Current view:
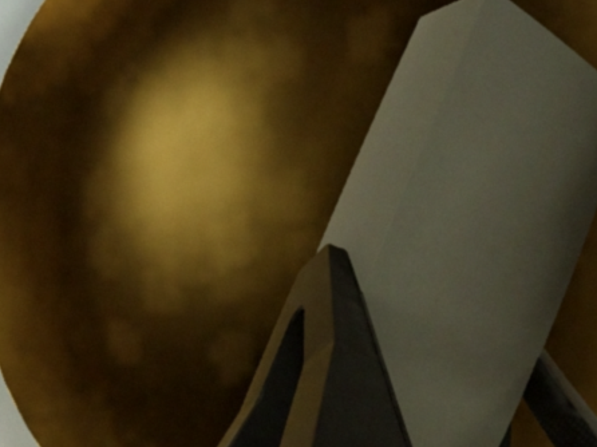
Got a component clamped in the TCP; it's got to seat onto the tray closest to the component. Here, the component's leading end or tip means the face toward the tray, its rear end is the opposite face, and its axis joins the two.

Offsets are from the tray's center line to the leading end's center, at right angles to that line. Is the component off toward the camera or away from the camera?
toward the camera
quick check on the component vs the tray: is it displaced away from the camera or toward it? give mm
toward the camera, 2 mm
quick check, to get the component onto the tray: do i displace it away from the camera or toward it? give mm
away from the camera, 2 mm
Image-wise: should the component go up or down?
Down
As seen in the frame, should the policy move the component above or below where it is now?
Below
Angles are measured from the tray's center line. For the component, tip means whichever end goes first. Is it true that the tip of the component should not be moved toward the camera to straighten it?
Yes
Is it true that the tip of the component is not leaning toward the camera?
No
